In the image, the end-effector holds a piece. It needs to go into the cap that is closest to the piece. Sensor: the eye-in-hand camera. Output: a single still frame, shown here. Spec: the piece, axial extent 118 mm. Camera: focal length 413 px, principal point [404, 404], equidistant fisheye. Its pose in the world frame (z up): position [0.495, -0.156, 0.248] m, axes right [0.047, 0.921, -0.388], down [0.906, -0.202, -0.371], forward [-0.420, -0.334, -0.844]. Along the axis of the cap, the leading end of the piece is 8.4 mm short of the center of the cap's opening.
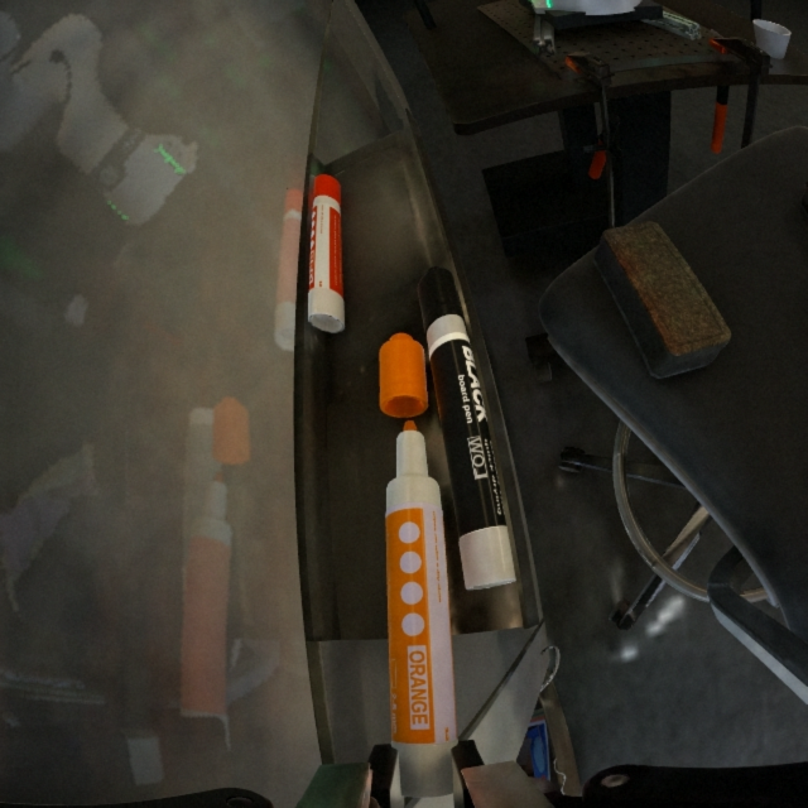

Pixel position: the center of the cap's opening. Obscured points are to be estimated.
[403, 407]

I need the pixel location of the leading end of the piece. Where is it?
[409, 421]

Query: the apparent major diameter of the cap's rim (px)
38 px

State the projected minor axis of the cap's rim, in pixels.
18 px

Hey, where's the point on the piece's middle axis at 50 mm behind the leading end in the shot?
[414, 561]

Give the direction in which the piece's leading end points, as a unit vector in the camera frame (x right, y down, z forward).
[-0.02, -0.78, 0.62]

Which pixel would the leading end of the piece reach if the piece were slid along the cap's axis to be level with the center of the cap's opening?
[408, 400]

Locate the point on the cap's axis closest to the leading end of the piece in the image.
[404, 427]

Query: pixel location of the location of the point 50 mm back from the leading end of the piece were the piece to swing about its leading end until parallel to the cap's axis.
[414, 567]

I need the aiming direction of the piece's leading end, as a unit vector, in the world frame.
[-0.97, -0.07, -0.23]

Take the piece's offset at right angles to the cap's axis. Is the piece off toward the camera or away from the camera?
toward the camera

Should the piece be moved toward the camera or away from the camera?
away from the camera

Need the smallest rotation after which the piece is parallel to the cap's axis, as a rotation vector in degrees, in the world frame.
[0, 10, -4]

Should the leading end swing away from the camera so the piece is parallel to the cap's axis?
no

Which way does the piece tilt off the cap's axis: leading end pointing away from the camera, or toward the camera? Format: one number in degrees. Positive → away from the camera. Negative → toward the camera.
10
